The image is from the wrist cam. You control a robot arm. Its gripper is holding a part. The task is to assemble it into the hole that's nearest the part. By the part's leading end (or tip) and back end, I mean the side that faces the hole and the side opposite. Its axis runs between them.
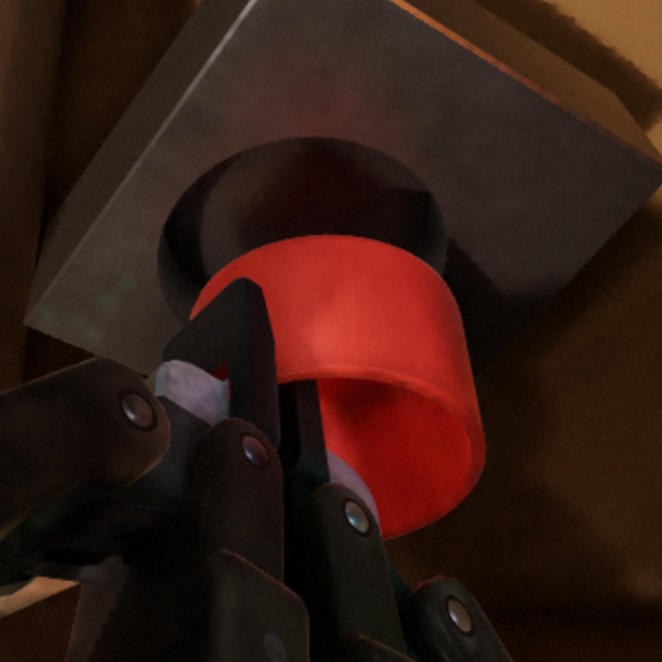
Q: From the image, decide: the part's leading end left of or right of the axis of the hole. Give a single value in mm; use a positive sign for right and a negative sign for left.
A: 2

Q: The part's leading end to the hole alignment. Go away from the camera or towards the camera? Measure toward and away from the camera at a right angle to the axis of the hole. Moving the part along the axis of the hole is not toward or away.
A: towards

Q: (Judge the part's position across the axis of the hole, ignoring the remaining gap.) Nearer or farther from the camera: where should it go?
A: nearer

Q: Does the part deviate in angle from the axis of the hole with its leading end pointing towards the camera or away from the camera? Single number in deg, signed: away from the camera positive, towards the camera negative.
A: -8

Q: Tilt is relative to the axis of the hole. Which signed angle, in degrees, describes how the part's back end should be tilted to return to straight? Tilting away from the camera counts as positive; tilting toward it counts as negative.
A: -8°

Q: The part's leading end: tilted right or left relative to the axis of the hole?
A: right

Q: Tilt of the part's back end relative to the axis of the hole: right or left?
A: left
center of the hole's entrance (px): (304, 261)
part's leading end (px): (325, 320)
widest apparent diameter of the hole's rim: 291 px
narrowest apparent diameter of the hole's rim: 230 px
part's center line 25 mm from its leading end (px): (328, 436)
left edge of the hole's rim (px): (159, 282)
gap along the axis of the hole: 9 mm
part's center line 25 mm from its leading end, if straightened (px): (339, 420)
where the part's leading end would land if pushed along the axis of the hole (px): (320, 289)
